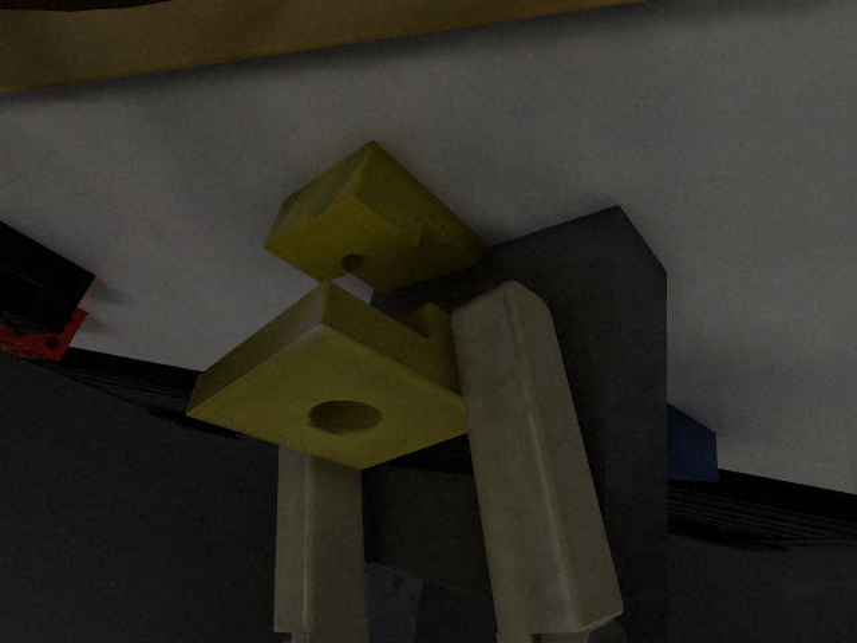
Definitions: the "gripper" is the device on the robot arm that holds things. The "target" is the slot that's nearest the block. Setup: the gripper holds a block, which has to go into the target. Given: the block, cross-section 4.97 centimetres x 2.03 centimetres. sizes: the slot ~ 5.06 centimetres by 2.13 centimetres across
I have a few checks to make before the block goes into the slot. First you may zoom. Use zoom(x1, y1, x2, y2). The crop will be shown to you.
zoom(140, 123, 660, 643)
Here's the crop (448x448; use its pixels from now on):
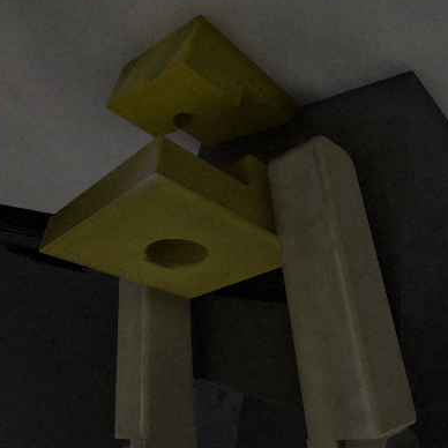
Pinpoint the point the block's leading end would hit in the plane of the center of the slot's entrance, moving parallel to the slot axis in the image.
(270, 260)
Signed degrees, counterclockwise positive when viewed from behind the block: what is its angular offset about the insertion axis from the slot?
+17
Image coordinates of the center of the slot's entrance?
(267, 267)
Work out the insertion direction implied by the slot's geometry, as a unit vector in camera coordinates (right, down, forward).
[0.67, 0.44, 0.60]
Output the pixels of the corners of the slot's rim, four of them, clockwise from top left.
(223, 239), (337, 234), (328, 308), (210, 295)
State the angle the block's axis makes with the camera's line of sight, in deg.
49
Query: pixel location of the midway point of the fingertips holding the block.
(219, 195)
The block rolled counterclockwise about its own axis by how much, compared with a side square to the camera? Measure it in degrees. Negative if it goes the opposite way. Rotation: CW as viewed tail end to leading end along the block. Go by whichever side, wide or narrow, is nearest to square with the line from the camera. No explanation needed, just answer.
35
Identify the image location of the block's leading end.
(244, 248)
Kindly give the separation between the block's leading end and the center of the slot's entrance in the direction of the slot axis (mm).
13
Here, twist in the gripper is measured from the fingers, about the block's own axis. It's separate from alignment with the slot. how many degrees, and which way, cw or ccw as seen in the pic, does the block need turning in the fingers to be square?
2° cw
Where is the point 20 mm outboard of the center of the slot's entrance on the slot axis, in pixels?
(224, 248)
